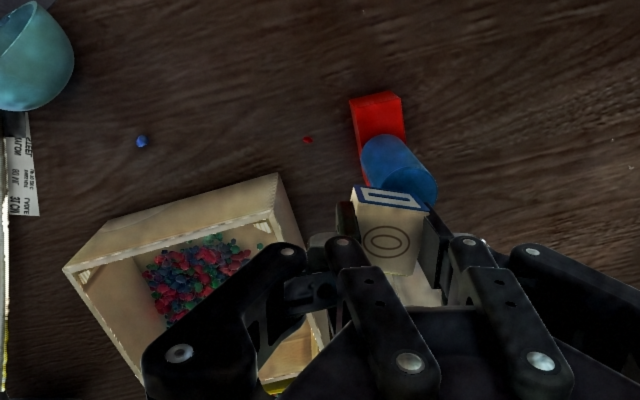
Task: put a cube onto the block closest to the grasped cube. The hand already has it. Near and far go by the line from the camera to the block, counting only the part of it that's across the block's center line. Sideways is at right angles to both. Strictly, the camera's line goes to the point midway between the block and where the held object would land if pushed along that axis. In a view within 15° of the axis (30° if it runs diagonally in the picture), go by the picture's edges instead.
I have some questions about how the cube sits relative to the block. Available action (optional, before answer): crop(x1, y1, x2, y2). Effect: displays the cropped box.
crop(270, 100, 510, 340)
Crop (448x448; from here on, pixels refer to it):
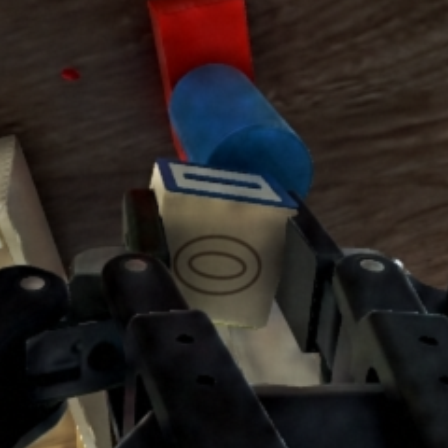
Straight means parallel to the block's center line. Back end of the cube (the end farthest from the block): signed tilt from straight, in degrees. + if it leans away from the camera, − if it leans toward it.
-7°
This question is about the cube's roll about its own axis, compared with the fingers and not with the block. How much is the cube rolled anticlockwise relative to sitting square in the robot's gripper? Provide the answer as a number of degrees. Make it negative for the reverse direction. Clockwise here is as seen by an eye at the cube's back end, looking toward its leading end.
-9
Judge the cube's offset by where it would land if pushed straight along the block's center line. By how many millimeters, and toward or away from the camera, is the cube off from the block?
1 mm away from the camera.
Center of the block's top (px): (258, 179)
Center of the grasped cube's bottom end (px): (199, 220)
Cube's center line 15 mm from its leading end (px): (209, 242)
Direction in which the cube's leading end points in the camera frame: [-0.02, -0.30, 0.95]
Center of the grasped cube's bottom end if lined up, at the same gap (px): (262, 186)
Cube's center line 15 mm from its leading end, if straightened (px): (211, 250)
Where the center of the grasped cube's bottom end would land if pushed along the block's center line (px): (196, 212)
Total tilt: 8°
